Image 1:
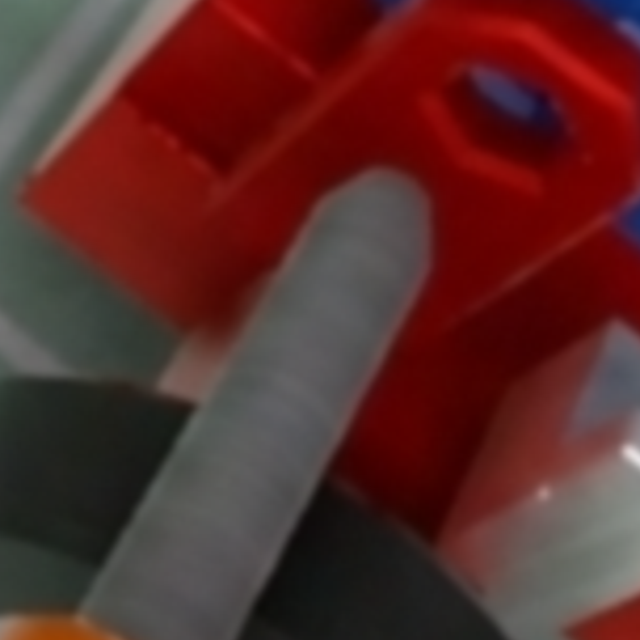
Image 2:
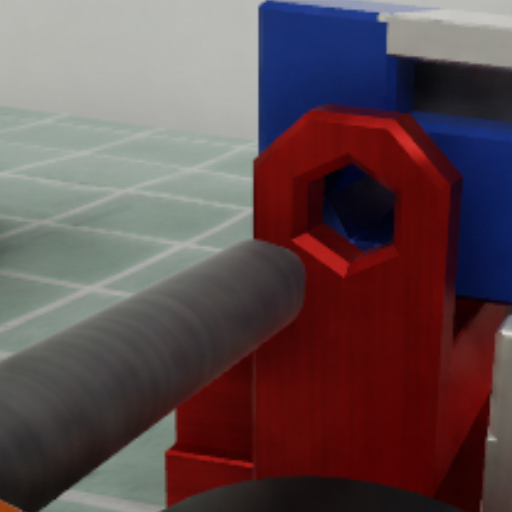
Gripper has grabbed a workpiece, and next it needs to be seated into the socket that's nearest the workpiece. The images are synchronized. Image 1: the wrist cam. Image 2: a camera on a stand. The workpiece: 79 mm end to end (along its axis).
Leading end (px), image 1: (398, 191)
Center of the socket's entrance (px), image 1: (501, 129)
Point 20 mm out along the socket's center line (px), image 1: (375, 373)
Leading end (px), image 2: (281, 271)
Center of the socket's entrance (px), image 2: (346, 216)
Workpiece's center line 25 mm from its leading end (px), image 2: (76, 398)
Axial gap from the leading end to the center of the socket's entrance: 6 mm
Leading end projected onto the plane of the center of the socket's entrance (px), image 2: (312, 250)
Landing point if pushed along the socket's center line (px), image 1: (436, 122)
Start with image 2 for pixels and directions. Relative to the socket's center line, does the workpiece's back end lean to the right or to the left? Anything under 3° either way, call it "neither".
neither
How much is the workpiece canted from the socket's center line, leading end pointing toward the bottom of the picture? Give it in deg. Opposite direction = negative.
1
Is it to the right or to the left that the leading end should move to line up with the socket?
Right
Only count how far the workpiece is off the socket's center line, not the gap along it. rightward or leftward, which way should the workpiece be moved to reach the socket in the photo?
rightward
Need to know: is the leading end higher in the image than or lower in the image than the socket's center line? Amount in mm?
Lower, 3 mm
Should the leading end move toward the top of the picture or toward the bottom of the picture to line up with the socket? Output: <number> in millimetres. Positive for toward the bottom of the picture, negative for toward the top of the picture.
-3
